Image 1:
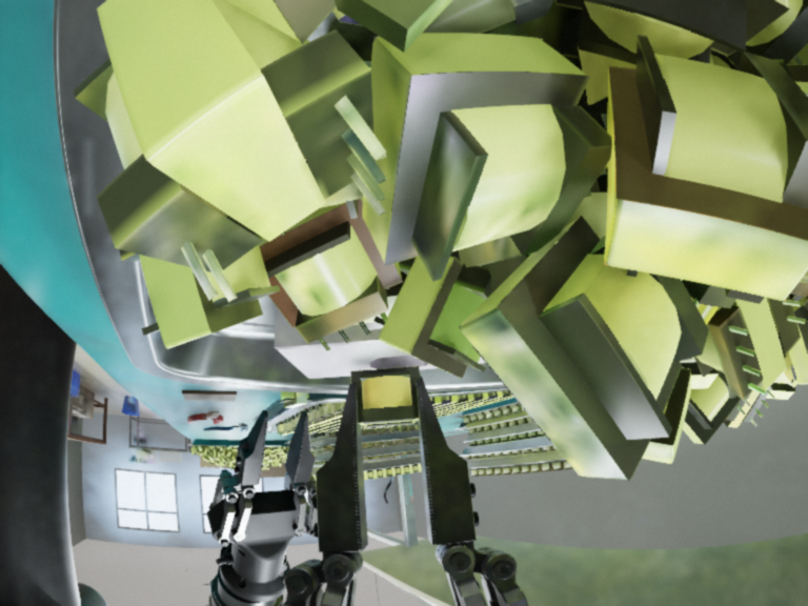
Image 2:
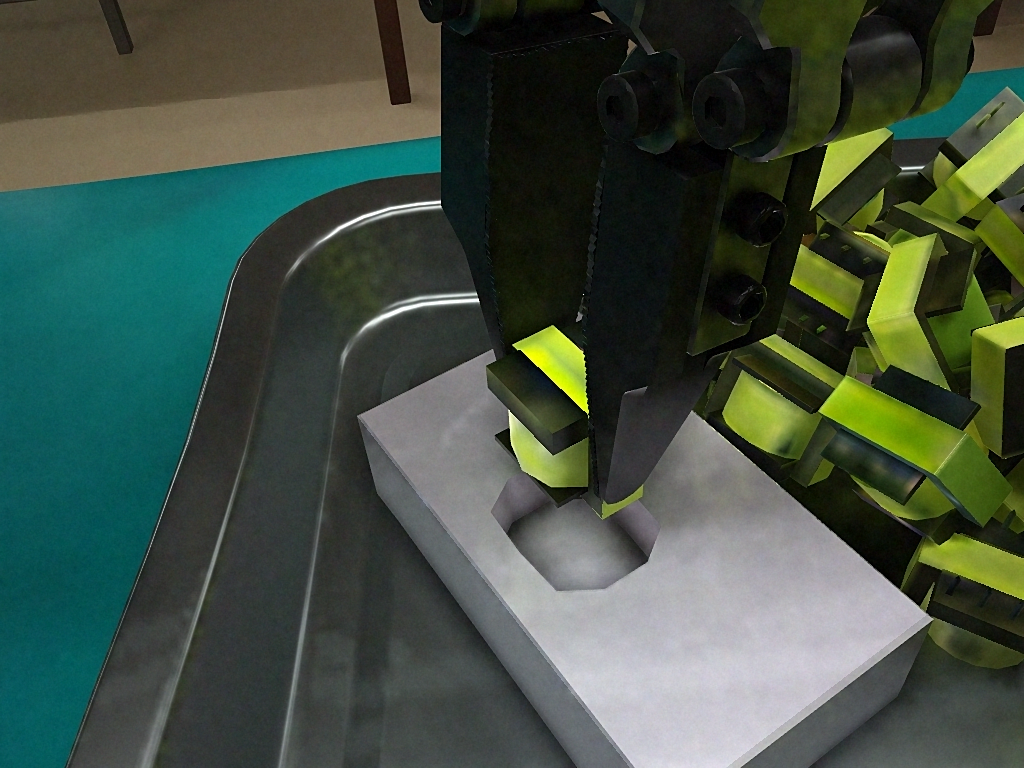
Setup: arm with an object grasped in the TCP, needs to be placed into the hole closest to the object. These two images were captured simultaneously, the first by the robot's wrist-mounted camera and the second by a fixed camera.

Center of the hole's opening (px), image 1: [403, 362]
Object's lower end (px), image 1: [385, 371]
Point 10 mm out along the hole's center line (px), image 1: [405, 388]
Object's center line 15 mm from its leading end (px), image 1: [388, 412]
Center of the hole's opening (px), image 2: [574, 518]
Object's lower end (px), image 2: [574, 458]
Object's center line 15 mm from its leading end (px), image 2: [574, 390]
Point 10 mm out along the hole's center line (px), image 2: [573, 477]
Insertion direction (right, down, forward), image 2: [0.06, 0.71, 0.70]
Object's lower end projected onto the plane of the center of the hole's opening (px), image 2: [575, 474]
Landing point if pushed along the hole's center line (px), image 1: [384, 360]
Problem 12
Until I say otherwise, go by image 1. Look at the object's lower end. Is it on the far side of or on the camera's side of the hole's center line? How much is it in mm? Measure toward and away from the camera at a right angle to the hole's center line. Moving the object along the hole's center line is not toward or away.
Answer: Camera's side, 5.3 mm
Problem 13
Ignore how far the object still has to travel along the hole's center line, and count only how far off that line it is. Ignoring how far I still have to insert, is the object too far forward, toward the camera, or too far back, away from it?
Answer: It's too far forward.
